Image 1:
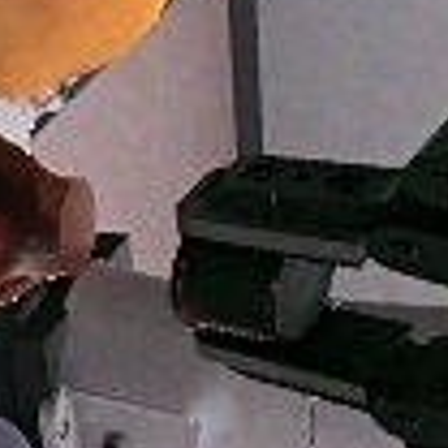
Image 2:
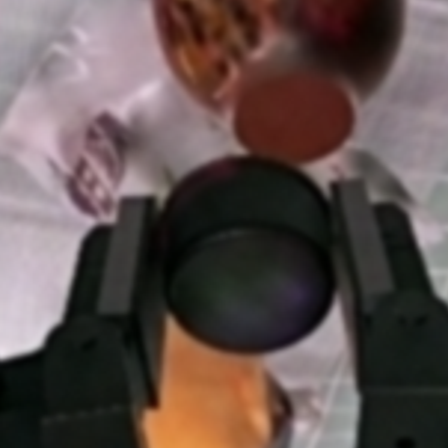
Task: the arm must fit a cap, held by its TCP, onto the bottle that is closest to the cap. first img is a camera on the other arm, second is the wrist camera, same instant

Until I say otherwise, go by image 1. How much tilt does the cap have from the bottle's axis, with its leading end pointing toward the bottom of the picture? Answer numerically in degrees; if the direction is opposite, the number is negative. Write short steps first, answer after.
Leading end at (207, 264)
20 mm back along its center line: (301, 281)
If it were straight, that would be at (309, 269)
The difference has a component of 11.5 px toward the bottom of the picture
At about 4.26 px/mm, that's 11.5 / 4.26 = 2.7 mm
Its tail end leans asin(2.7 / 20) = 8° that way, so its leading end points toward the top of the picture
So: -8
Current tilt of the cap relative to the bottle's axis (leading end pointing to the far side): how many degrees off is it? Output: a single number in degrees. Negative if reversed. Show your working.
If it were straight, the cap would be seen about 77° from end-on
It's seen about 66° from end-on
Its tail end leans 77 - 66 = 11° to the near side, so its leading end points to the far side
So: 11
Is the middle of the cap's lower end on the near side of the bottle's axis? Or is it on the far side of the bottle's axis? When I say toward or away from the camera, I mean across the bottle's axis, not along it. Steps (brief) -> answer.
Image 1: leading end at (207, 264), bottle at (78, 227)
Image 2: leading end at (245, 228), bottle at (294, 122)
Let g be the gap along the axis, d the offset away from image 1's camera, and s the offset downward in image 1
s ≈ 8.0 mm
In image 1 it looks 28.4 mm out along the axis: 0.95 g + 0.32 d = 28.4
In image 2 it looks -11.6 mm across the axis (right is positive): -0.66 d - 0.75 s = -11.6
Solving: g = 27.0 mm, d = 8.5 mm
So: Far side
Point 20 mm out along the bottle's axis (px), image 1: (166, 230)
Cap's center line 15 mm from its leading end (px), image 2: (249, 276)
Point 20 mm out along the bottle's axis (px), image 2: (302, 190)
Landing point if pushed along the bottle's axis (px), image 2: (240, 132)
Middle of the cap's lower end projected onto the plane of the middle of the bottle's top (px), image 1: (87, 257)
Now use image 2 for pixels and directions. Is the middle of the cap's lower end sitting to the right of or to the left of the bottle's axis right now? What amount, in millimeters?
Left, 11.5 mm
